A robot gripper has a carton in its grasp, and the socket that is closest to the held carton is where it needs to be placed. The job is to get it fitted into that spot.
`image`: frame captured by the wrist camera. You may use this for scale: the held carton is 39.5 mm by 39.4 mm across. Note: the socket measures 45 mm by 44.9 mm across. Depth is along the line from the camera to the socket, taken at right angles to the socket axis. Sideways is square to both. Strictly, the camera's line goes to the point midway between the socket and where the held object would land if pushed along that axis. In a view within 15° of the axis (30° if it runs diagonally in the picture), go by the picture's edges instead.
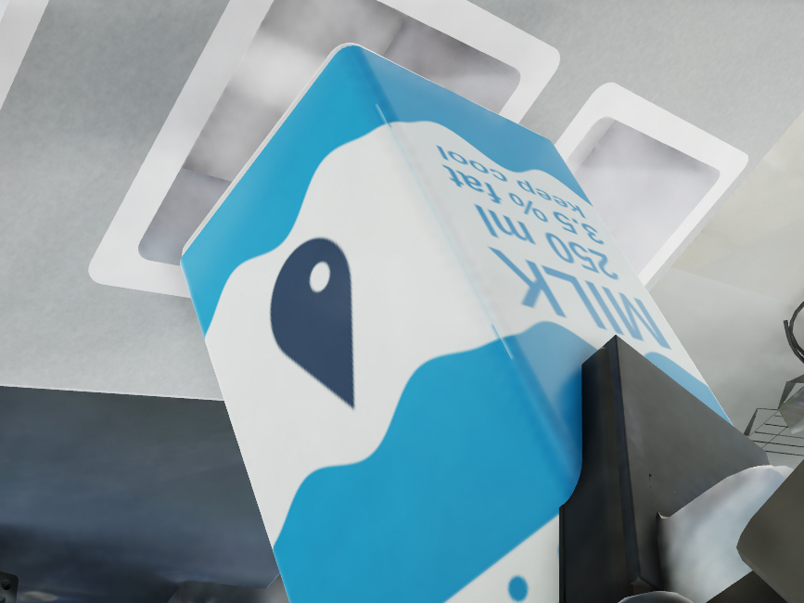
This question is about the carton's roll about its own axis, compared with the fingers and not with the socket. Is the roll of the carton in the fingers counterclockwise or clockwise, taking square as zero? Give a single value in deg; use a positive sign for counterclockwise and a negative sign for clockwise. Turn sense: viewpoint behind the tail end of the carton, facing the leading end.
+0.4
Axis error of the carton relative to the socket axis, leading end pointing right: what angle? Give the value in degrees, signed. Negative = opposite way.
+9.7
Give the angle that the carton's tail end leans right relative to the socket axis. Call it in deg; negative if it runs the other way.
-9.7
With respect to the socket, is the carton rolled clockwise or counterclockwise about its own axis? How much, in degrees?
Clockwise, 0.5°
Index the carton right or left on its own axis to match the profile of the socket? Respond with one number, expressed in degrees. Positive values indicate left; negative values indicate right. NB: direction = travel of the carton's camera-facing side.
+0.5
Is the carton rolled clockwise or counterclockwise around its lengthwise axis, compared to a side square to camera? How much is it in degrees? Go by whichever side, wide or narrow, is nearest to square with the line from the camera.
Counterclockwise, 33.6°
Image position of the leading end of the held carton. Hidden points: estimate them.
[363, 190]
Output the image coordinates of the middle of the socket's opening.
[339, 160]
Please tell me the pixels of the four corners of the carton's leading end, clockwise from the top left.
[337, 28], [544, 132], [382, 307], [172, 253]
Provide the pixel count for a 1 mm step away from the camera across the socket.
5.0
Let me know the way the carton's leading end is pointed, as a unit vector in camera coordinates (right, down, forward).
[-0.36, -0.77, 0.53]
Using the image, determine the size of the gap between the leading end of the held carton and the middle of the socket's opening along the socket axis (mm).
7 mm
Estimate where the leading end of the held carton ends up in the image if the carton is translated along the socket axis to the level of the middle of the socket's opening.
[339, 160]
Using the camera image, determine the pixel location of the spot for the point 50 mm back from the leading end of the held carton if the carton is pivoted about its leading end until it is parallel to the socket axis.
[575, 457]
